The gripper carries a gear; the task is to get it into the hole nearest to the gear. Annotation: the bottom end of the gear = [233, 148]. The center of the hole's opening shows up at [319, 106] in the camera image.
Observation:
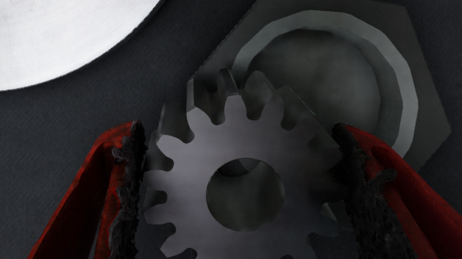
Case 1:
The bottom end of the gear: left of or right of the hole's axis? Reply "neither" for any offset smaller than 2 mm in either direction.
left
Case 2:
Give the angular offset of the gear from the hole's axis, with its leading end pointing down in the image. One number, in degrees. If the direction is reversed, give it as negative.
-10
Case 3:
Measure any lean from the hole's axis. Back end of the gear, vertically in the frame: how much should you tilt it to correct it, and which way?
10°, up
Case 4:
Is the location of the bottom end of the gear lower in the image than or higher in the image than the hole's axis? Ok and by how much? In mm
10.5 mm lower
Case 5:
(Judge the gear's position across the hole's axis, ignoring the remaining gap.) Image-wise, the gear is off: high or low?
Low
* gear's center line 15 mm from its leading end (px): [239, 173]
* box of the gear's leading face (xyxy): [151, 67, 315, 224]
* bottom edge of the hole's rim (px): [320, 189]
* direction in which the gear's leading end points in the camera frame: [-0.01, -0.15, 0.99]
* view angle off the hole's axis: 15 degrees
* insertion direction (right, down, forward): [0.02, 0.03, 1.00]
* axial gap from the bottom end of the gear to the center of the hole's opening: 4.1 mm
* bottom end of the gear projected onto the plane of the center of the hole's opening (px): [232, 145]
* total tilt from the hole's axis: 10 degrees
